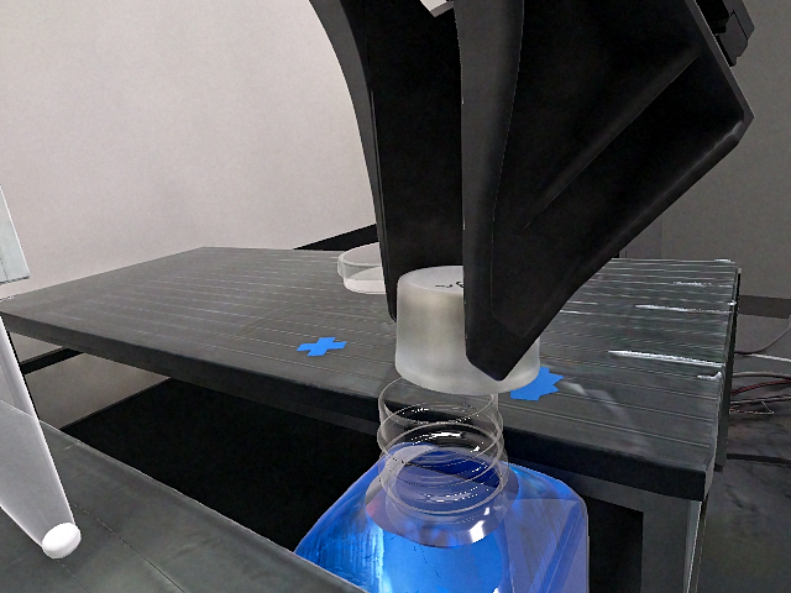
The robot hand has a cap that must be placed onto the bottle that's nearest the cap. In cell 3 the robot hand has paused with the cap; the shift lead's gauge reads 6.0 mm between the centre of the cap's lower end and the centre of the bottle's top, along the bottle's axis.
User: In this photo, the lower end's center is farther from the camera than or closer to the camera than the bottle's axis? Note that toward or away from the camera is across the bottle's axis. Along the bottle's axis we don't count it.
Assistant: farther

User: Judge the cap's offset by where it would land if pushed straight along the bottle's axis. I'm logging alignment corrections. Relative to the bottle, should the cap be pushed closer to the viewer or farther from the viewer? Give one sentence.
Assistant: It should be pushed closer to the viewer.

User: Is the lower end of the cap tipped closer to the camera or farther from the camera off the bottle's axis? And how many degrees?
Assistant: 3° closer

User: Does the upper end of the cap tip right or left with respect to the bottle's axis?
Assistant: right

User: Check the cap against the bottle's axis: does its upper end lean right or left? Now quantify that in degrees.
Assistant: 5° right

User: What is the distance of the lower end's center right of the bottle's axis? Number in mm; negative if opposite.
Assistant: 8.9

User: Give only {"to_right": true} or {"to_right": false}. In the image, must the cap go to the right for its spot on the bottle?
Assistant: {"to_right": false}

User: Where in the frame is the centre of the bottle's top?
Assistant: [437, 392]

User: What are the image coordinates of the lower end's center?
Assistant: [465, 364]

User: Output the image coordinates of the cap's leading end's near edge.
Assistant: [471, 395]

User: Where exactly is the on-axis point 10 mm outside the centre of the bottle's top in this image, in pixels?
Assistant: [433, 360]

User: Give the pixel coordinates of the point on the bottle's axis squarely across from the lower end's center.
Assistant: [435, 373]

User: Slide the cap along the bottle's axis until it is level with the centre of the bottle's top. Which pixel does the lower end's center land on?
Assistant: [467, 383]
